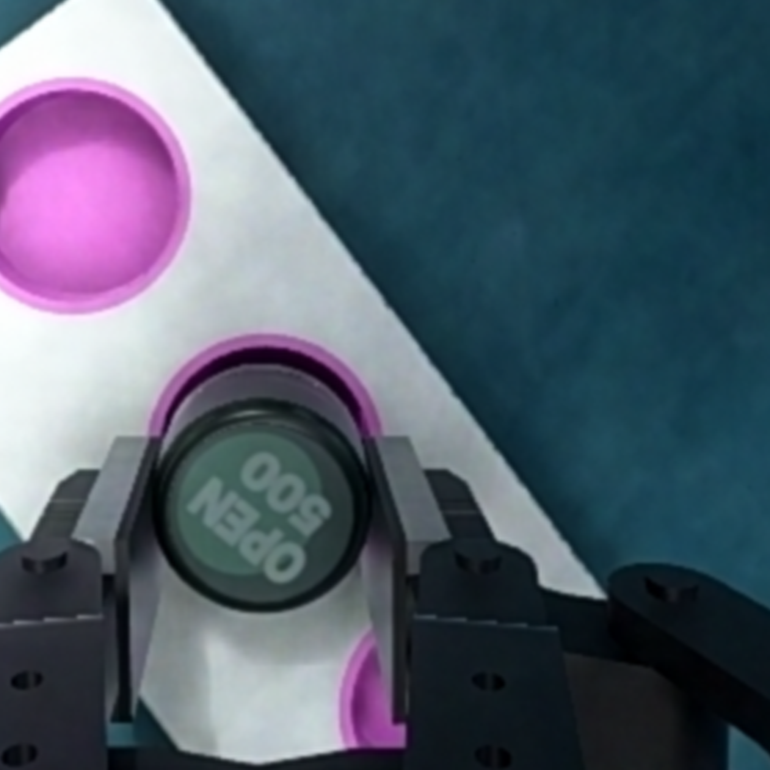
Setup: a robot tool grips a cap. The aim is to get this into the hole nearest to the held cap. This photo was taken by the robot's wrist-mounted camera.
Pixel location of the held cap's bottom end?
(262, 460)
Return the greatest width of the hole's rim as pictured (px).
214 px
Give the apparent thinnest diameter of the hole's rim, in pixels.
212 px
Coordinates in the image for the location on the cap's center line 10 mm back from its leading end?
(262, 486)
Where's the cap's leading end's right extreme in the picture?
(362, 461)
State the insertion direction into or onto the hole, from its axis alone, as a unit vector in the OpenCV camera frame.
[-0.01, 0.01, 1.00]
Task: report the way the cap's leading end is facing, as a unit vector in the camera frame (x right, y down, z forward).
[0.02, -0.09, 1.00]
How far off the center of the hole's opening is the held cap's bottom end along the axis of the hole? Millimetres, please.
Unclear when looking along the axis: roughly 0 to 16 mm. A look from the side would help.
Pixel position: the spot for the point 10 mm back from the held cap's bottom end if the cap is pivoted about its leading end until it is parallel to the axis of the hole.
(264, 479)
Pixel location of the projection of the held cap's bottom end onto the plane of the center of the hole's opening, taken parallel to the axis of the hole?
(262, 453)
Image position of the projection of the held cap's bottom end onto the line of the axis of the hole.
(265, 459)
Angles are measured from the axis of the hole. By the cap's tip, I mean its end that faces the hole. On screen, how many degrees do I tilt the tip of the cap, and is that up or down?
5°, down
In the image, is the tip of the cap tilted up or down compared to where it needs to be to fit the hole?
up
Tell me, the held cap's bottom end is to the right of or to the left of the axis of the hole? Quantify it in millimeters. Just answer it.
0 mm
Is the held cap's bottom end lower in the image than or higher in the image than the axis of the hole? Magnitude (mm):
0 mm
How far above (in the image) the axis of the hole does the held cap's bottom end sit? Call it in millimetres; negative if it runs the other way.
0
